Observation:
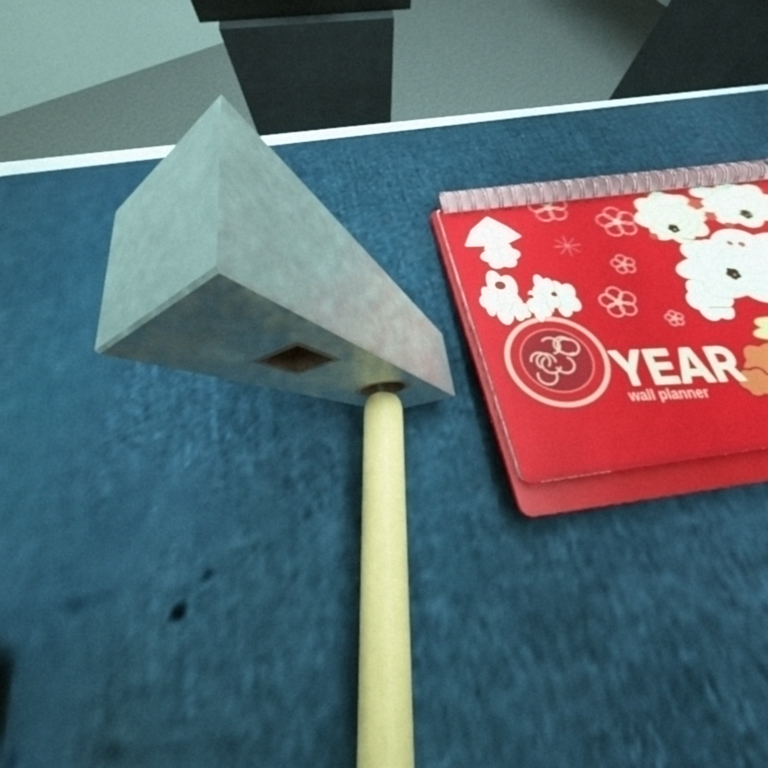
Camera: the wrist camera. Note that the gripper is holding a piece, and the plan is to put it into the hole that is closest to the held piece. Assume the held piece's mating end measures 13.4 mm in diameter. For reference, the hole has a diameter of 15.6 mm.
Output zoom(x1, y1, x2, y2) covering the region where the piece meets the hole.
zoom(290, 370, 500, 580)
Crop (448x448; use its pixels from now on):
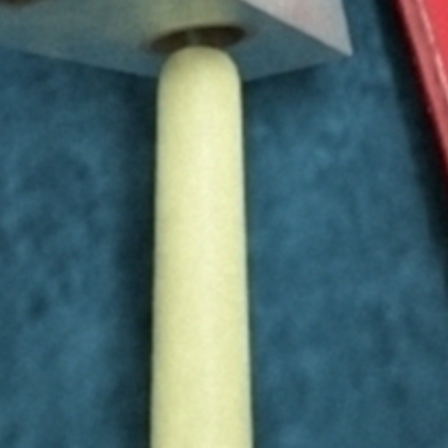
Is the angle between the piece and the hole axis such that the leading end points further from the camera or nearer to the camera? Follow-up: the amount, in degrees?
0 deg
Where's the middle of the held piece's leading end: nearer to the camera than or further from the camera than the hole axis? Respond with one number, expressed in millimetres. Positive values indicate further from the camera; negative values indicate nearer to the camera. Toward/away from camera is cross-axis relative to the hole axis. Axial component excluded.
5
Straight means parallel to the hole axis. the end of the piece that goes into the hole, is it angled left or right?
right
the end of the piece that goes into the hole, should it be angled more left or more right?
left
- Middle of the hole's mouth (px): [198, 40]
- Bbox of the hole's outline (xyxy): [149, 25, 247, 53]
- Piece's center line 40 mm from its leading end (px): [200, 310]
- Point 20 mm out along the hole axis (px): [217, 169]
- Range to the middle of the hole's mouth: 9.5 cm
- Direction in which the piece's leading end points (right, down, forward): [-0.01, -0.96, 0.27]
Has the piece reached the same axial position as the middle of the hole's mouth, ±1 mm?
Yes
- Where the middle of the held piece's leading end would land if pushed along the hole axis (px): [198, 48]
